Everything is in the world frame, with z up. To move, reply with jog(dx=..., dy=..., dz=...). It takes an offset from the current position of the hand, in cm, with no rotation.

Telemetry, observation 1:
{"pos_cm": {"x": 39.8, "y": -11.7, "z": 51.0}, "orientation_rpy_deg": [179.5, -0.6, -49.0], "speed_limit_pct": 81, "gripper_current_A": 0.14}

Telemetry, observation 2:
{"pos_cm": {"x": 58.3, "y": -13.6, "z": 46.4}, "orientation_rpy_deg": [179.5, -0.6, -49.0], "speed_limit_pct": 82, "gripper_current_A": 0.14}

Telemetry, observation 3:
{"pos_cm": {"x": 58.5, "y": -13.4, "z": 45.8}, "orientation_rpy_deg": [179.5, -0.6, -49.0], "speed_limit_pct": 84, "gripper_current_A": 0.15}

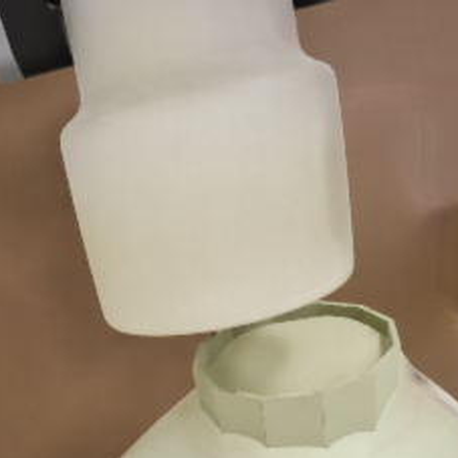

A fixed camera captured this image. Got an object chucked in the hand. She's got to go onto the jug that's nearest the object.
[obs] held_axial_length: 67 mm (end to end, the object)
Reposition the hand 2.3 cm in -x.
jog(dx=-2.3, dy=0.0, dz=0.0)
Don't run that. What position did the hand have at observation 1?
{"x": 39.8, "y": -11.7, "z": 51.0}
